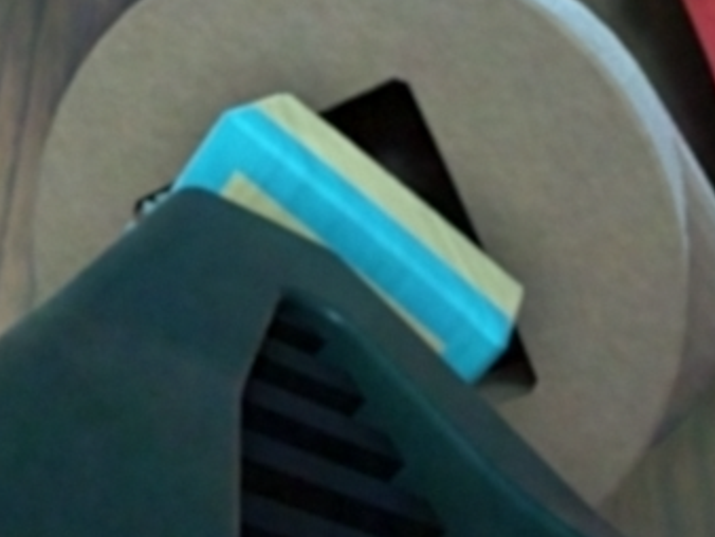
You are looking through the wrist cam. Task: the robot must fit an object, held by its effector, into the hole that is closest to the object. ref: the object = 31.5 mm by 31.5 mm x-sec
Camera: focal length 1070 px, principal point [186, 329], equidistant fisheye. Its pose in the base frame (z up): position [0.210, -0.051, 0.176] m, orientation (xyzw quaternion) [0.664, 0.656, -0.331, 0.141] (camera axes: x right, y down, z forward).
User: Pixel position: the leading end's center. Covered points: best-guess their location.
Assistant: [316, 300]

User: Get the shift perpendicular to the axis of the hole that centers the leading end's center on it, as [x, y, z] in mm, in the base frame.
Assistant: [0.1, 0.0, -0.1]

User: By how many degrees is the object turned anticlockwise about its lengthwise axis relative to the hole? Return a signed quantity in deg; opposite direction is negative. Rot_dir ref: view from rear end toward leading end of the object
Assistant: 27

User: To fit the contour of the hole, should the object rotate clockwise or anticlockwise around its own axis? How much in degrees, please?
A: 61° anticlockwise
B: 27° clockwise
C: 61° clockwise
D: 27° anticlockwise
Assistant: B

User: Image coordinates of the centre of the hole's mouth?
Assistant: [327, 292]

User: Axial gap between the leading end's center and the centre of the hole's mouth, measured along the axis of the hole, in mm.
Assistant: 3.6 mm

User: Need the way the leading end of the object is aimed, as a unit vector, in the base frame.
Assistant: [-0.55, -0.19, -0.81]

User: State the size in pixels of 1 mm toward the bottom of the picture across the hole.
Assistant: 9.0

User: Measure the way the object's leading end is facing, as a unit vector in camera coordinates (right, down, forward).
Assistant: [0.40, -0.31, 0.86]

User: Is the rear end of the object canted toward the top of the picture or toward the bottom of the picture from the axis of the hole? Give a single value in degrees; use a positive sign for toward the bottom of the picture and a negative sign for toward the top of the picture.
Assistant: 0

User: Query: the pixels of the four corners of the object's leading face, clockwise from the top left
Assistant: [284, 85], [531, 290], [341, 494], [126, 309]

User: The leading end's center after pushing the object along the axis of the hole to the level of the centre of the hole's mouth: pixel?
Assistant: [327, 291]

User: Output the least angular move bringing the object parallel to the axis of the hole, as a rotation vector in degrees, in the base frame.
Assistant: [2, -1, -1]

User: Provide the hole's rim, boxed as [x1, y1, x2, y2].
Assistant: [128, 71, 542, 479]
